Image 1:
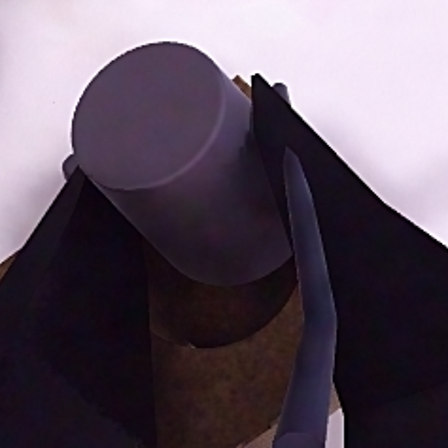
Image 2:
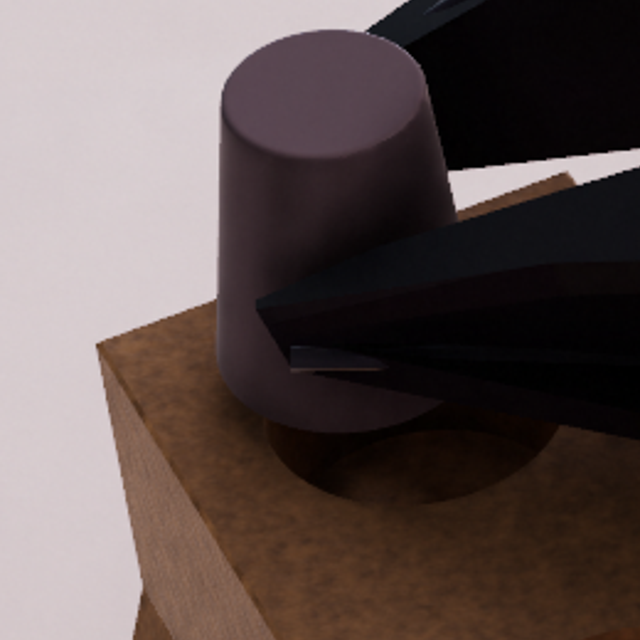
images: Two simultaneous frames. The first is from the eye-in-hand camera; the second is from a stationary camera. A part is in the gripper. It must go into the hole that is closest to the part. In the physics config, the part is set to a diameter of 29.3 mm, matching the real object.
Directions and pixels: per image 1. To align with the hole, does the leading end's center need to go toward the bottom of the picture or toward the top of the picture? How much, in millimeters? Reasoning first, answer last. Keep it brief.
Leading end at (231, 203), hole at (208, 255)
Gap along the axis ≈ 3.1 mm
Pushed straight in, it lands at (236, 209)
Its miss has a component of 41.1 px toward the top of the picture
Scale that way ≈ 5.25 px/mm
Offset = 41.1 / 5.25 = 7.8 mm
Answer: 7.8 mm down
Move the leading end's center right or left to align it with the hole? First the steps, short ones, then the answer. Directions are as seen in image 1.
Leading end at (231, 203), hole at (208, 255)
Gap along the axis ≈ 3.1 mm
Pushed straight in, it lands at (236, 209)
Its miss has a component of 29.9 px right
Scale that way ≈ 5.51 px/mm
Offset = 29.9 / 5.51 = 5.4 mm
Answer: Left
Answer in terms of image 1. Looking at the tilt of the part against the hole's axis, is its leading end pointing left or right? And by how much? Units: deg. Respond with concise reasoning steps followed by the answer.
Leading end at (231, 203)
30 mm back along its center line: (158, 127)
If it were straight, that would be at (158, 122)
The difference has a component of 0.1 px right
At about 7.13 px/mm, that's 0.1 / 7.13 = 0.0 mm
Its rear end leans asin(0.0 / 30) = 0° that way
Answer: 0°
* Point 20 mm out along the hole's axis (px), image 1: (160, 217)
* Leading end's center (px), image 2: (350, 340)
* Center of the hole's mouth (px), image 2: (415, 398)
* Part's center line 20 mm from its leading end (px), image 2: (334, 200)
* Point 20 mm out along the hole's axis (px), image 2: (396, 258)
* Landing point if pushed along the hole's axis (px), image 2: (353, 361)
